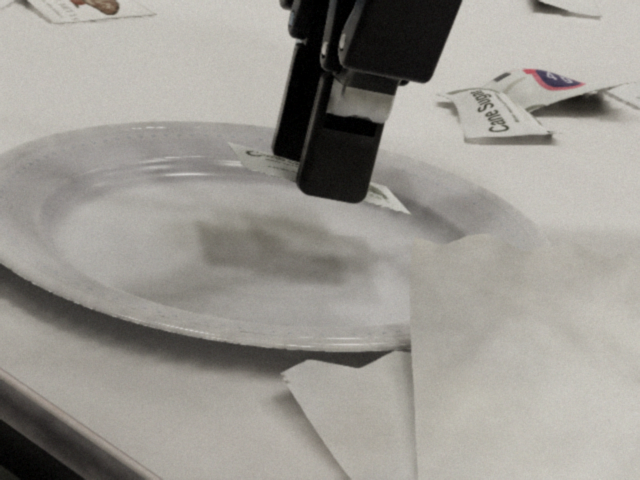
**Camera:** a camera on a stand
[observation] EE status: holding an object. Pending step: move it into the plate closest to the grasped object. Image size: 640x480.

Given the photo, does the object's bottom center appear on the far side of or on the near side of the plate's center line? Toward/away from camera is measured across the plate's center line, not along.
Near side
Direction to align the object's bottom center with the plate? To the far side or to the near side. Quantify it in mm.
Far side, 6.1 mm
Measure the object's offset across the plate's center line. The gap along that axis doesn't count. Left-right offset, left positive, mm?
-15.3 mm
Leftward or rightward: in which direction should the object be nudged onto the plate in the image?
Leftward
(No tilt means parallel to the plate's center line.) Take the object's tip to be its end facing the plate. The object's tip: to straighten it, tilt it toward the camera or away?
Away, by 10°.
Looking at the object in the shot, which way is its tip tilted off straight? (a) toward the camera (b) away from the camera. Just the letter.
a
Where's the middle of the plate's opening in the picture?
(262, 221)
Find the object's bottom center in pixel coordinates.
(317, 179)
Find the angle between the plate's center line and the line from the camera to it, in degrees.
69°
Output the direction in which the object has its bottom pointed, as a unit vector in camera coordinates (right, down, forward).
[-0.31, 0.93, 0.19]
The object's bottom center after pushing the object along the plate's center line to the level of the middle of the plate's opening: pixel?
(309, 234)
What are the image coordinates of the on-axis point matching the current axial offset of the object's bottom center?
(269, 166)
